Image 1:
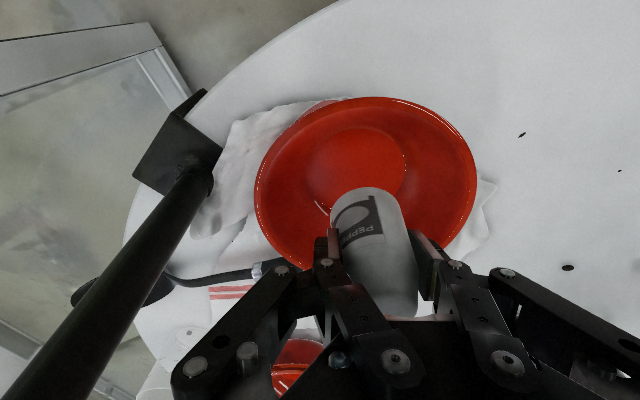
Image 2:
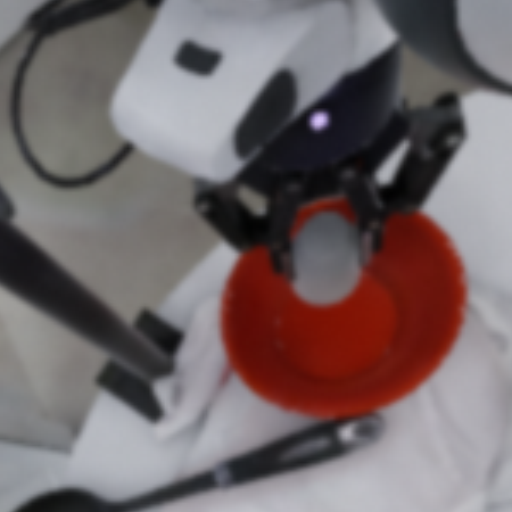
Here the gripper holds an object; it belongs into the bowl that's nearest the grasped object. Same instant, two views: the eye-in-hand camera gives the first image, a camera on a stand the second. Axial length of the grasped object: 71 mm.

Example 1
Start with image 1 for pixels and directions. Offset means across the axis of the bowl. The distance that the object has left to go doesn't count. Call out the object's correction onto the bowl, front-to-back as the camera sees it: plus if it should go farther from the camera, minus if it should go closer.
+16.2 mm
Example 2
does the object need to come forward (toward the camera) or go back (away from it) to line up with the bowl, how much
back, 16.2 mm
